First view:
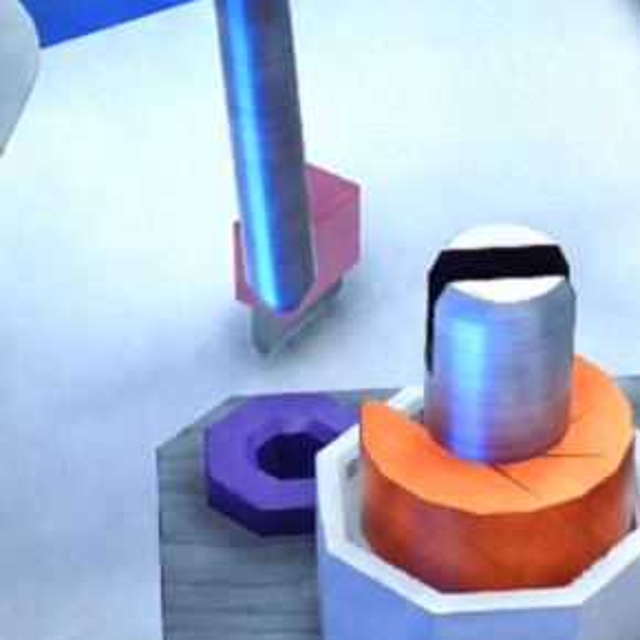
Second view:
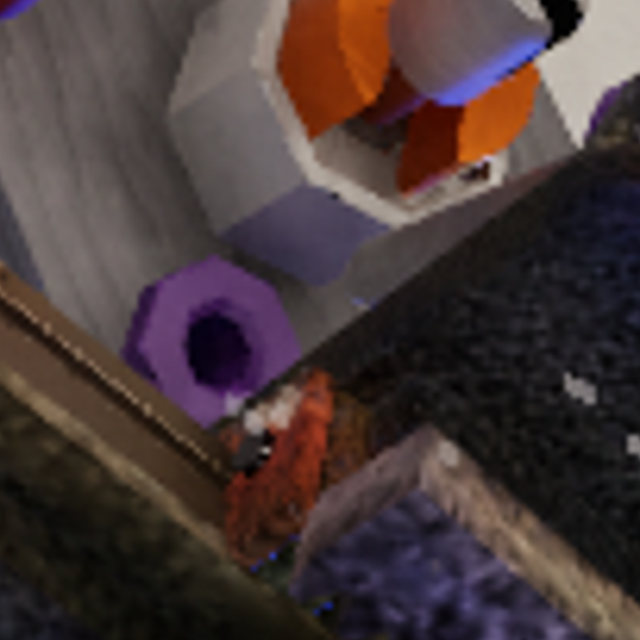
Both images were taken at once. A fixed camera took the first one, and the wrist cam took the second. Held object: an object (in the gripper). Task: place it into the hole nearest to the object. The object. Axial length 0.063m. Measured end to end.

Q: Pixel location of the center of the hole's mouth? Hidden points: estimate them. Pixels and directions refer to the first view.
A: [293, 448]
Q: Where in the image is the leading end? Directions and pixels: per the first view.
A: [284, 301]
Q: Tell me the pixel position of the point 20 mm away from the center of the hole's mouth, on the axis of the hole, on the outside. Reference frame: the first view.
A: [289, 295]
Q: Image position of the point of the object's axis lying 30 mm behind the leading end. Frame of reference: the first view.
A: [257, 57]
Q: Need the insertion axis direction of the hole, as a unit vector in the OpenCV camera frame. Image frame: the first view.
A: [-0.05, 0.80, 0.59]
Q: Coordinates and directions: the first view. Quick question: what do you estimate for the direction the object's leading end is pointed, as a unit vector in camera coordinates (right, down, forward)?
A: [0.02, 0.79, 0.61]
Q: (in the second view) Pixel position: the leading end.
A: [357, 283]
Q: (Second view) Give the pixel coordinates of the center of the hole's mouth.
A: [223, 347]
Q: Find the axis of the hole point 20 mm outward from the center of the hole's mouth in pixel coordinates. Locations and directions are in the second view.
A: [331, 289]
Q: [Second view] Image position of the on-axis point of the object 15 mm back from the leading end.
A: [452, 244]
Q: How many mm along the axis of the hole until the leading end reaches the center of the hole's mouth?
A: 21 mm
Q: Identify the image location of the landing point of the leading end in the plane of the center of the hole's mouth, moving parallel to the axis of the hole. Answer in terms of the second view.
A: [243, 345]
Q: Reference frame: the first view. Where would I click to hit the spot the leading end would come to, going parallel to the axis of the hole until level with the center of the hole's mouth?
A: [288, 463]
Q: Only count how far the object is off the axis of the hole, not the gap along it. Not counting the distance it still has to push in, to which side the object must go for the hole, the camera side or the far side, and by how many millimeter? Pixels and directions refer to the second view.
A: To the camera side, 2 mm.
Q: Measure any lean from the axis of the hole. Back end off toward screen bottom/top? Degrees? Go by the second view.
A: Toward screen bottom, 3.9°
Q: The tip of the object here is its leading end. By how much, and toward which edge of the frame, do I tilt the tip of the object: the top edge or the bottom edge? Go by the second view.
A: 3.9° toward the bottom edge
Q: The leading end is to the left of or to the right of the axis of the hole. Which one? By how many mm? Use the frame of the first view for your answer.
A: left, 1 mm
